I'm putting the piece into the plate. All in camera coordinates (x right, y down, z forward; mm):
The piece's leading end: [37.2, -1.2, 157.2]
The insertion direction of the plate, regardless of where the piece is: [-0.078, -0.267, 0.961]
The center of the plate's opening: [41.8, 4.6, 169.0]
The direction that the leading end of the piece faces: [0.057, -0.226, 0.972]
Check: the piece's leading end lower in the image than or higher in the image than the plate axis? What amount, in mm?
Higher, 9 mm

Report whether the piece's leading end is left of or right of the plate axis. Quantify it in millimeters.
Left, 5 mm

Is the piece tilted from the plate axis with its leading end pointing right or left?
Right

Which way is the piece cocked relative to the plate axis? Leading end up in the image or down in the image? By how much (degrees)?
Down, 2°
